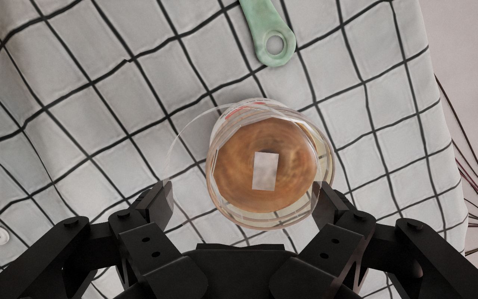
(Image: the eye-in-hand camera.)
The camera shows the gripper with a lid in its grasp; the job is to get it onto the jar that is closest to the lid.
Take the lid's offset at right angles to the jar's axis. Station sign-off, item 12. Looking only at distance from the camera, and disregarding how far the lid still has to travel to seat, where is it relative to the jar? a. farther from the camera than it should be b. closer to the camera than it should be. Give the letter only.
b
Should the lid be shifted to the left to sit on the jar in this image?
No
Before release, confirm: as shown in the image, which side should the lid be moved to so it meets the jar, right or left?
Right
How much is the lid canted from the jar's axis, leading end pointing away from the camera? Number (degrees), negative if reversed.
+3
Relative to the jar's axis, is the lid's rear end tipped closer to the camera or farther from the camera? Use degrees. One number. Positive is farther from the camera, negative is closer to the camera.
-3
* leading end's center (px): (242, 176)
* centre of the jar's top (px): (272, 176)
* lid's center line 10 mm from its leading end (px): (241, 184)
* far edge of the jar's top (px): (289, 227)
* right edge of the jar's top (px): (335, 154)
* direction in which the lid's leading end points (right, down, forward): [0.02, -0.33, 0.94]
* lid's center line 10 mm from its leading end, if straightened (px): (243, 184)
